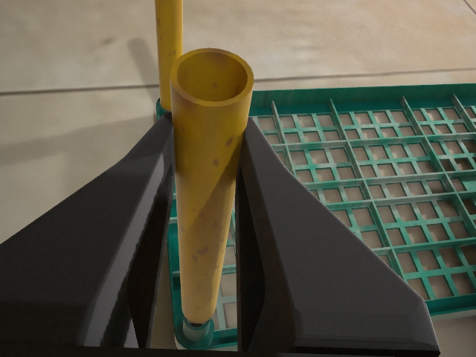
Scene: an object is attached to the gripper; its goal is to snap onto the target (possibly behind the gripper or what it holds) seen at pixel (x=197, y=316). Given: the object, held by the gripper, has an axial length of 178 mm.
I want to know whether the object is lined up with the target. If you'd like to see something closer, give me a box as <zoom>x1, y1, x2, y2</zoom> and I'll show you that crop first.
<zoom>150, 240, 250, 340</zoom>
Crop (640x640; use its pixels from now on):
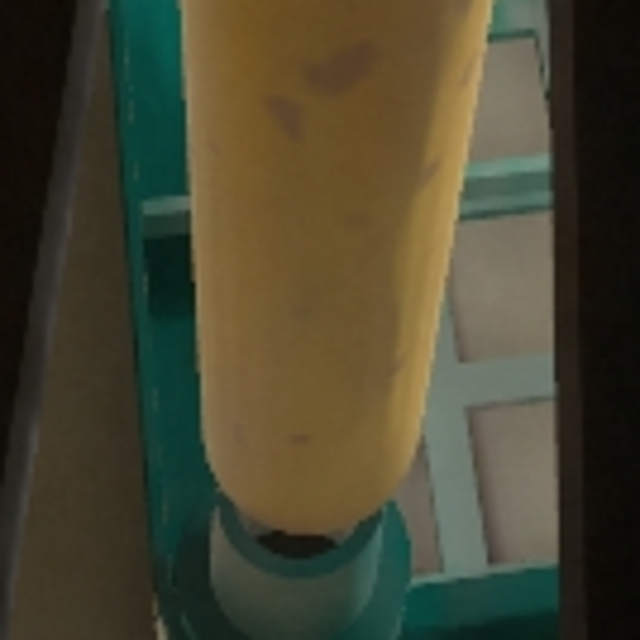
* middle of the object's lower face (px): [311, 424]
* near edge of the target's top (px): [292, 580]
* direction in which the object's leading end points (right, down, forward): [-0.10, 0.55, 0.83]
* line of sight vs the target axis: 17°
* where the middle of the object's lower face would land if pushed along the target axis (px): [309, 442]
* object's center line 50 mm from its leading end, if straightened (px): [333, 205]
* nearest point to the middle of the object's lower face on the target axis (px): [302, 475]
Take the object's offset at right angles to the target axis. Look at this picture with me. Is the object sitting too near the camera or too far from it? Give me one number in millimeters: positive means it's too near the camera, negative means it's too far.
-4.7 mm
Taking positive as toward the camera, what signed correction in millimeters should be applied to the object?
+4.7 mm
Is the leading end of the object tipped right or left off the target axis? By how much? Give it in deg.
right, 1°
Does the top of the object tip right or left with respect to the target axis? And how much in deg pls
left, 1°
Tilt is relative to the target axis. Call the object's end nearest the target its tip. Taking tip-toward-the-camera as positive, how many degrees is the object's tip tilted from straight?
-2 degrees
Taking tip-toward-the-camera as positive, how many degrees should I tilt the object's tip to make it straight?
2 degrees
